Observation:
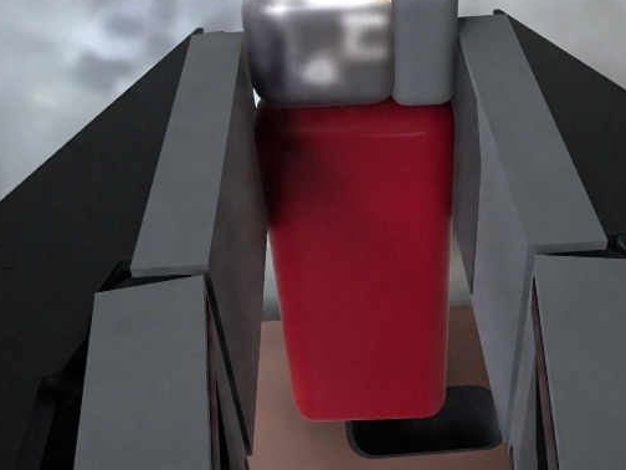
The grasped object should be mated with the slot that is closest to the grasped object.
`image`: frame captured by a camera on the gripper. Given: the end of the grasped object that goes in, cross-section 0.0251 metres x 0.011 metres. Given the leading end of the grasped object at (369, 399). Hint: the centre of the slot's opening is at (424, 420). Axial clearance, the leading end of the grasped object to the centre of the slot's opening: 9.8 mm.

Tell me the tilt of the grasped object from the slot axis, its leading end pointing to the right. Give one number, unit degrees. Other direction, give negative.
0

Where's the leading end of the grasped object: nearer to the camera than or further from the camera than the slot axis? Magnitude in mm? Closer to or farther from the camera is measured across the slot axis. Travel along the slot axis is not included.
3 mm nearer

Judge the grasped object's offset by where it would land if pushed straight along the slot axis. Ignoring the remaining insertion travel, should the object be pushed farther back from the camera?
Yes.

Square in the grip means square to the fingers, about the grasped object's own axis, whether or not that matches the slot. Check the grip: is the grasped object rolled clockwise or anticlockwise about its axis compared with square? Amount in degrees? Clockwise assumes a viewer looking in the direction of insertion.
1° clockwise

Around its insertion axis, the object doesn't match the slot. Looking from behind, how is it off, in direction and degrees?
Clockwise by 3°

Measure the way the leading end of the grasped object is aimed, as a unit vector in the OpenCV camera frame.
[0.06, 0.82, 0.57]

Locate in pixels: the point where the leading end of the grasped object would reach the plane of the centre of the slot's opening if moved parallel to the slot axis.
(370, 433)

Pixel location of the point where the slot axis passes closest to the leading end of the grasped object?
(425, 387)

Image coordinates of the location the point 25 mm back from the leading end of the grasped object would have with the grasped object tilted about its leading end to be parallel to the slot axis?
(364, 300)

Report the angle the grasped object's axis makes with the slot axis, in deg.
0
